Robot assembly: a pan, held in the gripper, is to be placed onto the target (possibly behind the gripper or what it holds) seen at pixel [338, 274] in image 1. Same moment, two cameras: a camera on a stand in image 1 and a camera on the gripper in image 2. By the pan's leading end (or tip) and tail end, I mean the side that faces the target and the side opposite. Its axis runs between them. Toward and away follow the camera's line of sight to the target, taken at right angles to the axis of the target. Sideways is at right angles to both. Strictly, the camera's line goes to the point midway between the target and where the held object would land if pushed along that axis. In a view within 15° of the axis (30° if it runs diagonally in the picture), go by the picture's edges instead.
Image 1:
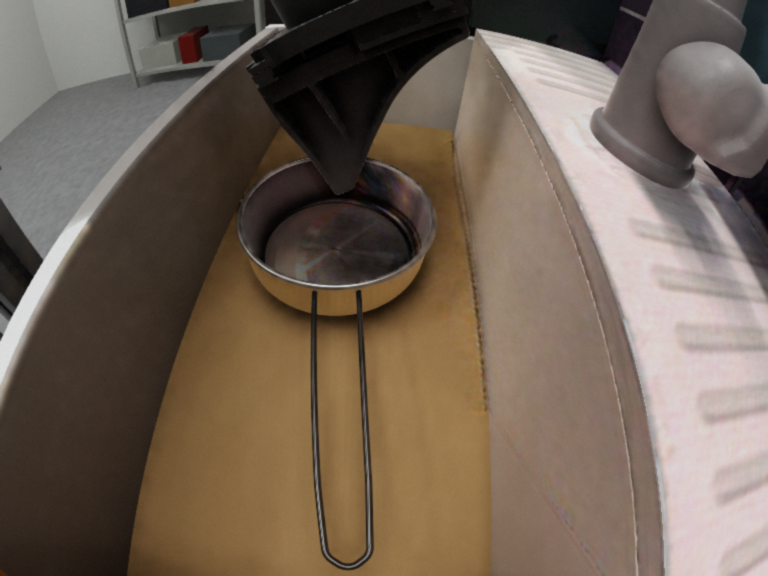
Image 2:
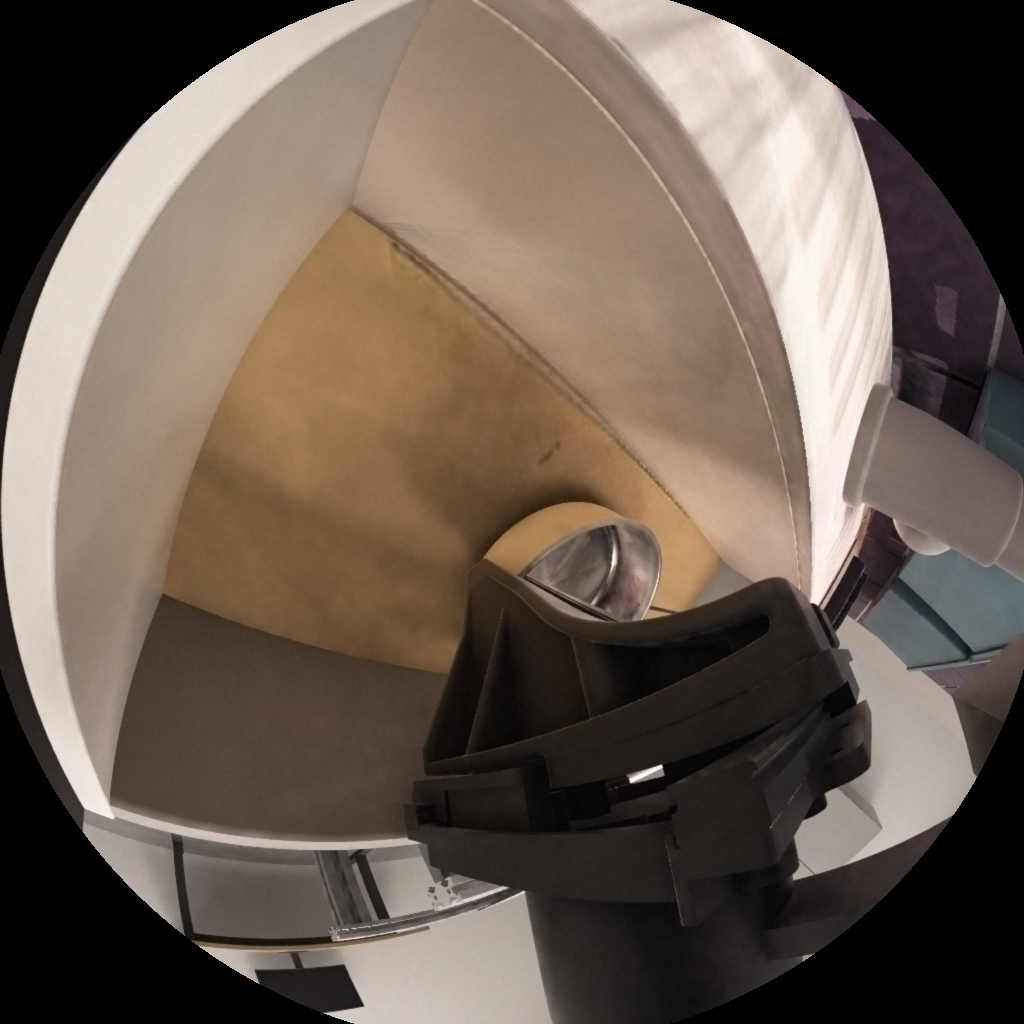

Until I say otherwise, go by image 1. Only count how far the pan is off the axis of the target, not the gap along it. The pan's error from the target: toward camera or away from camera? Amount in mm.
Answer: Away from camera, 15.3 mm.
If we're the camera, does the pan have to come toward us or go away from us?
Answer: toward us
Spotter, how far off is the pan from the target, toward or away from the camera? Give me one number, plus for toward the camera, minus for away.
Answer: -15.3 mm
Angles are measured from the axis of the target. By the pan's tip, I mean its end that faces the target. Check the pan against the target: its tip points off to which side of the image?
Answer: Left
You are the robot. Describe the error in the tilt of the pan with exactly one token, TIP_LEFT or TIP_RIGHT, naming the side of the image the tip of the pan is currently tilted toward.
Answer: TIP_LEFT
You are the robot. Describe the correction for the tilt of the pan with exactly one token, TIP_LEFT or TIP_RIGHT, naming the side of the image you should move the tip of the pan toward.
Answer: TIP_RIGHT
